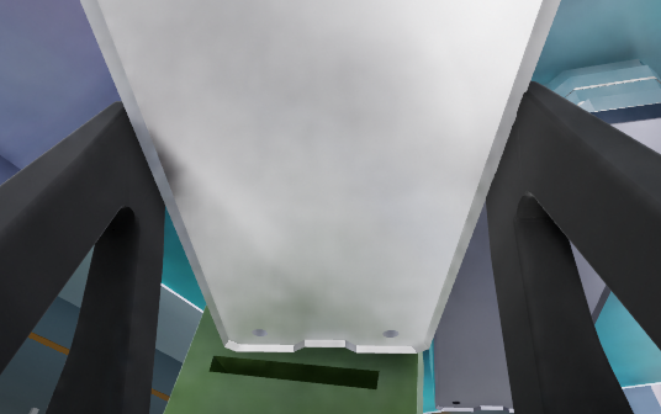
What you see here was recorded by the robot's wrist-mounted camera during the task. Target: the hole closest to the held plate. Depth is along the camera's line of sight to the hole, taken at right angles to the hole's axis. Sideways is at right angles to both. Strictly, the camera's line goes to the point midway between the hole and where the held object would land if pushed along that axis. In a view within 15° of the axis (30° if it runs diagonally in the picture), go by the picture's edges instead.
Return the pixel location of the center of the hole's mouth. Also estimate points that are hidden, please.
[288, 371]
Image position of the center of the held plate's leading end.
[324, 344]
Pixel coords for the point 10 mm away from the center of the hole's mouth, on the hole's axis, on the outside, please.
[279, 356]
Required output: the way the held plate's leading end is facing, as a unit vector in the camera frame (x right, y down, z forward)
[0.07, 0.66, 0.75]
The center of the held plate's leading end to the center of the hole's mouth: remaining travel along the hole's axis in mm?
17.1 mm
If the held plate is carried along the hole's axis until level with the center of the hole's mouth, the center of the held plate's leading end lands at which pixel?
[336, 372]
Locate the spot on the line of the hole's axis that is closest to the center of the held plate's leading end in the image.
[272, 344]
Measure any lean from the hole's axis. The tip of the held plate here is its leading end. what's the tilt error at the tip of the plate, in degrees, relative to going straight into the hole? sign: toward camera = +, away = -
-6°
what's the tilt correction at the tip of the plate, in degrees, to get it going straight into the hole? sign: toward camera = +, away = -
+6°
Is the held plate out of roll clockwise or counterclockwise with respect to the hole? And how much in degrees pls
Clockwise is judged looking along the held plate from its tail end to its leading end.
counterclockwise, 10 degrees
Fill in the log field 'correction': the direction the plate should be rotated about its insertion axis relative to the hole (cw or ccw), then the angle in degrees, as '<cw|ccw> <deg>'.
cw 10
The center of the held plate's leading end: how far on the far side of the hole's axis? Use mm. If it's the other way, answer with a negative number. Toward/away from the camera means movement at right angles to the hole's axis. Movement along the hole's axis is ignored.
-7.9
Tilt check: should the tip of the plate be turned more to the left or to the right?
right
